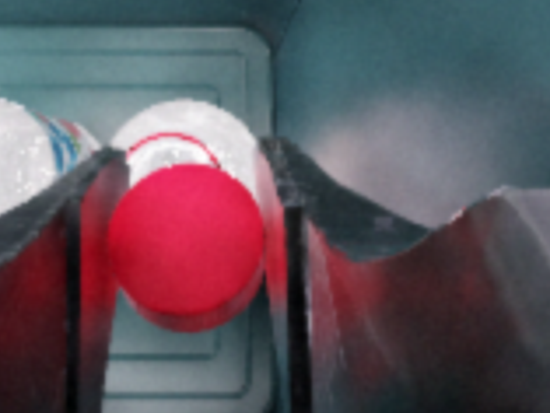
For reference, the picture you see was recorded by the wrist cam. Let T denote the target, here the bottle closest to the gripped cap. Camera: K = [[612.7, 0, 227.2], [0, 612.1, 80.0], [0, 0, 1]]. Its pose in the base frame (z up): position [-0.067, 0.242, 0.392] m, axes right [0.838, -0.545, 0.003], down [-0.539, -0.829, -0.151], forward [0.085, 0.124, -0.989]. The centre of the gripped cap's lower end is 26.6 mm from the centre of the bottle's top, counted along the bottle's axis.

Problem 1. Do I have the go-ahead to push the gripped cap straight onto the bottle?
No. Tilt the gripped cap's back end 2.9° to the right and 26.0° toward the bottom of the picture, pivoting on its leading end. Shift the gripped cap 8.6 mm to the left and 12.9 mm toward the top of the picture. Then guide it straight on.
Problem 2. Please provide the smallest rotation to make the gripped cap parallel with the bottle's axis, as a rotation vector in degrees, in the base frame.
[23, -12, 0]
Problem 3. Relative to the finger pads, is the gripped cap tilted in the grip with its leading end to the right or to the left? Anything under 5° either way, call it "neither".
neither
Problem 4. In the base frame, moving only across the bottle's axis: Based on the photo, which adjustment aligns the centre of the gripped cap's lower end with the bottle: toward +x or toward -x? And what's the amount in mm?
-x, 0.2 mm
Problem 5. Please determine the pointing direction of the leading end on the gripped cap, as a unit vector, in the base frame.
[-0.20, -0.40, -0.90]
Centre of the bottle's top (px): [164, 189]
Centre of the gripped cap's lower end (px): [191, 254]
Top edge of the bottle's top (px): [165, 141]
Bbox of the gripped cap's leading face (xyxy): [117, 186, 266, 333]
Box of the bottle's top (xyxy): [116, 141, 212, 238]
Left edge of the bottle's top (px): [116, 189]
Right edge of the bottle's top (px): [212, 189]
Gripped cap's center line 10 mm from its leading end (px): [186, 237]
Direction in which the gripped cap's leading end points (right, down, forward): [0.05, 0.57, 0.82]
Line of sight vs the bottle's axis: 5.8°
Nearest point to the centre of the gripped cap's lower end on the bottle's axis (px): [152, 192]
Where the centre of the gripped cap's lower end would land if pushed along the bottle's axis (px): [197, 240]
